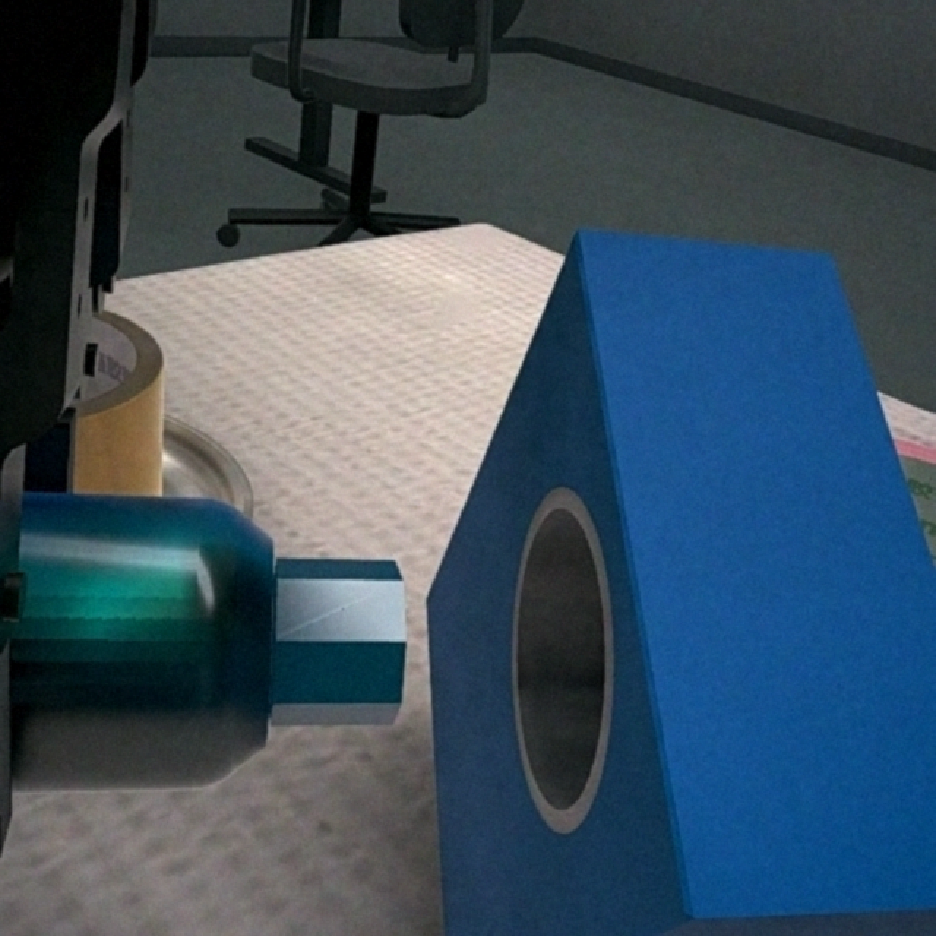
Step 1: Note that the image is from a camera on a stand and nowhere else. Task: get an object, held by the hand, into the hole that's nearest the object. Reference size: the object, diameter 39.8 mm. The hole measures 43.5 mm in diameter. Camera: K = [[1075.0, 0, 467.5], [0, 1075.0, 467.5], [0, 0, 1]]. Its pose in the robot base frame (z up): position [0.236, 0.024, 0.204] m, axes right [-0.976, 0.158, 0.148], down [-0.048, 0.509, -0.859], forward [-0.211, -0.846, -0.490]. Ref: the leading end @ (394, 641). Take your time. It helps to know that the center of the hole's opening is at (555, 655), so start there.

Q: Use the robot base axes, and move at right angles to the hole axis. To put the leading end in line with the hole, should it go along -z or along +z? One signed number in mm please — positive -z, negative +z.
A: 0.3
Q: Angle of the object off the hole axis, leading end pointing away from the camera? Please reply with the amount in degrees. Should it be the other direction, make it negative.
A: 0
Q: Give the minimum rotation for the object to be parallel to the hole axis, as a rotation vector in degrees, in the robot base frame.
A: [0, -1, 0]
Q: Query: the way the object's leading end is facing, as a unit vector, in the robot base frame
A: [-1.00, 0.00, 0.01]
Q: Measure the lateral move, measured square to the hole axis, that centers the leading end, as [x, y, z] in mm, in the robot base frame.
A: [0.0, 2.4, -0.3]
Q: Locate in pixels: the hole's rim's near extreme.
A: (605, 657)
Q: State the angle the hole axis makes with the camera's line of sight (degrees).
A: 73°
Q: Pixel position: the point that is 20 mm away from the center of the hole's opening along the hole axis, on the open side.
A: (421, 654)
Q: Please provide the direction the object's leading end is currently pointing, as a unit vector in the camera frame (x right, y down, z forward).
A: [0.98, 0.04, 0.21]
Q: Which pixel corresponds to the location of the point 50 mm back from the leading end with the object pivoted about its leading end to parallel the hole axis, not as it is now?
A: (26, 636)
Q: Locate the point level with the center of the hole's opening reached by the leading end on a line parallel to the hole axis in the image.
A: (551, 643)
